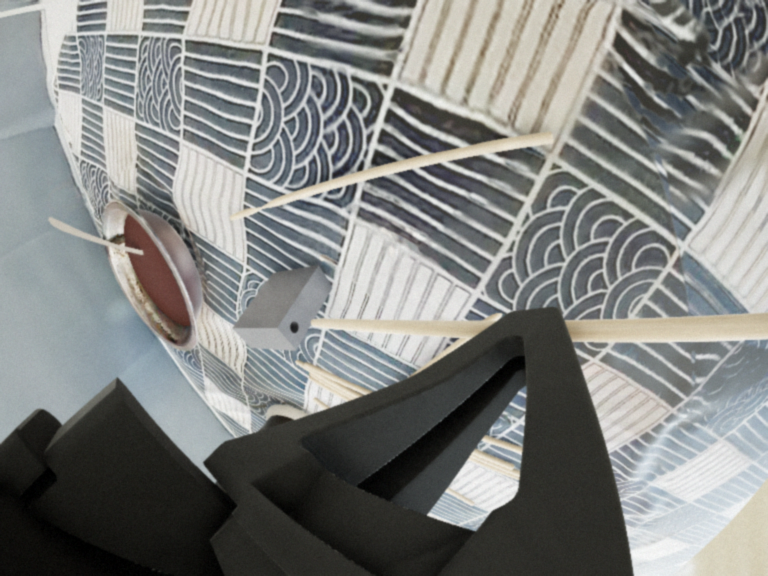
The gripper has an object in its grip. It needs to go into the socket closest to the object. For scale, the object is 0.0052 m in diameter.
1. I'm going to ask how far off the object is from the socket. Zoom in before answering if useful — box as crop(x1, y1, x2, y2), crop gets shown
crop(260, 270, 360, 370)
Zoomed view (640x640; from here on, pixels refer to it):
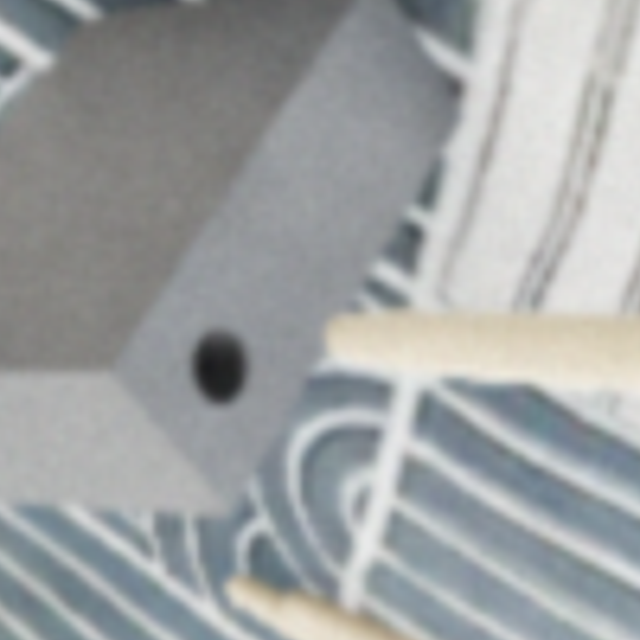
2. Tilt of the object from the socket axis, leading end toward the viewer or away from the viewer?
away
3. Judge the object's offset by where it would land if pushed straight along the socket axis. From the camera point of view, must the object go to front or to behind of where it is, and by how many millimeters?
To front, 4.7 mm
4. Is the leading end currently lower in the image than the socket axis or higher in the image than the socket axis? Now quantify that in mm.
2.3 mm higher
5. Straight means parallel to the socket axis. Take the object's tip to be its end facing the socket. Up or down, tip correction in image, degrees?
Down 2°
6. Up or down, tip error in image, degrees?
Up 2°
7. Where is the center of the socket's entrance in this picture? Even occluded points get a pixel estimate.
(220, 366)
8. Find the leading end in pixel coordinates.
(341, 336)
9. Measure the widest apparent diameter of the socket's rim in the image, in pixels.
76
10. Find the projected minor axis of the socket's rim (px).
54
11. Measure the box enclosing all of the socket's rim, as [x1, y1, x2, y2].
[193, 328, 247, 404]
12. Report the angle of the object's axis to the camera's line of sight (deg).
26
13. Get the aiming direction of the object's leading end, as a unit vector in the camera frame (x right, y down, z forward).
[-0.61, 0.06, 0.79]
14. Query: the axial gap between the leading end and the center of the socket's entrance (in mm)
9.9
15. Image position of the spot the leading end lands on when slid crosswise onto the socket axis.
(304, 365)
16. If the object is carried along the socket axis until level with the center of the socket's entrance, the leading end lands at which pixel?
(257, 339)
